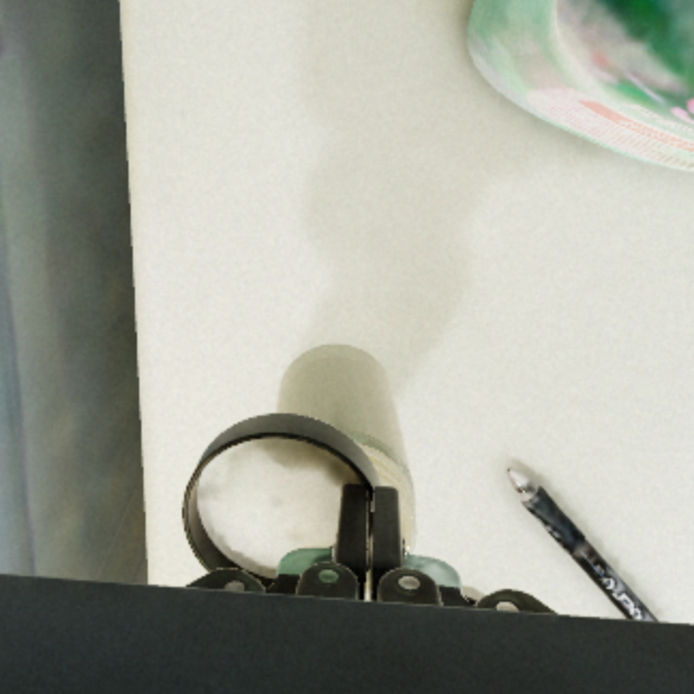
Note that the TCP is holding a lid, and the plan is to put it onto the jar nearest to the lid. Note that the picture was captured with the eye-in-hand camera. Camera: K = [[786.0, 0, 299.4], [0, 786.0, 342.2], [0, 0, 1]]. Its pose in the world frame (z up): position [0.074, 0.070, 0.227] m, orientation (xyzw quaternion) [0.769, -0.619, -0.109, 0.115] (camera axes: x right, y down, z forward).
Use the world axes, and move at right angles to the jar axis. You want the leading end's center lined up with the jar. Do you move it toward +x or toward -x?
-x

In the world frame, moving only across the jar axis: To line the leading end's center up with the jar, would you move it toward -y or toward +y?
-y

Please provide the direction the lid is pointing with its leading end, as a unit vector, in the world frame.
[0.02, -0.08, -1.00]

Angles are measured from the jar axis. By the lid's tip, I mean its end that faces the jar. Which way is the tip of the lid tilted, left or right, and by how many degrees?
Right, 5 degrees

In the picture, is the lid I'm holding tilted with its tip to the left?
No

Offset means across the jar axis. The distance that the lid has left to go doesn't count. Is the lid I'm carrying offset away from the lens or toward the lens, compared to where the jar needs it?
It's offset toward the lens.

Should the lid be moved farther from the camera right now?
Yes
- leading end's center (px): [287, 497]
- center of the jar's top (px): [339, 535]
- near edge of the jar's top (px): [341, 466]
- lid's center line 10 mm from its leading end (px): [282, 517]
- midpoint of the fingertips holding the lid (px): [371, 517]
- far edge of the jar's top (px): [338, 601]
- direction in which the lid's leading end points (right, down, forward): [0.11, -0.31, 0.94]
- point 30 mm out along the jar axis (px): [342, 601]
